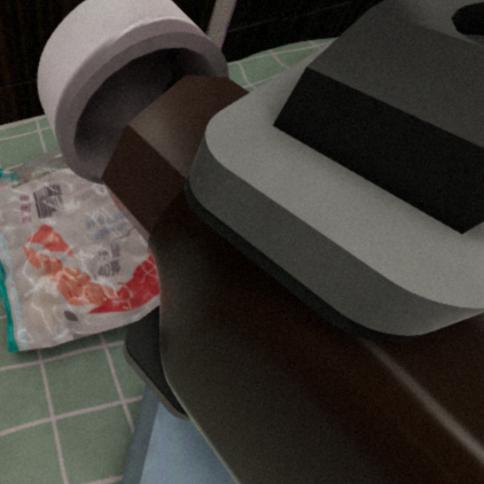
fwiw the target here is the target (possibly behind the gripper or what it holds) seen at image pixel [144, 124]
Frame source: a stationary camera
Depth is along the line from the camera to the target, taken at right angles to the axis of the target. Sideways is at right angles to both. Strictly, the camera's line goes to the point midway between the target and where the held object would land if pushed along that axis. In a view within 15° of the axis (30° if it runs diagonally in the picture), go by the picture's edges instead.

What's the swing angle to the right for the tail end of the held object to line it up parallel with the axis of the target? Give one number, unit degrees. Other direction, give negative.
-11

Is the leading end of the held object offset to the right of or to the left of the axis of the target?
Right

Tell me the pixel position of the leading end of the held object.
(164, 147)

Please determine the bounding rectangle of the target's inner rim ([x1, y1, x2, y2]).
[74, 47, 217, 179]

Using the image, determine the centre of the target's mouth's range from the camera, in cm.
8.3 cm

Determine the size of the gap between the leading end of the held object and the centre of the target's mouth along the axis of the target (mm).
9 mm

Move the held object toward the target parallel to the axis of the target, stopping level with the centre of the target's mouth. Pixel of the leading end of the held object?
(146, 120)

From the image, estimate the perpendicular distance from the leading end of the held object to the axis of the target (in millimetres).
1 mm
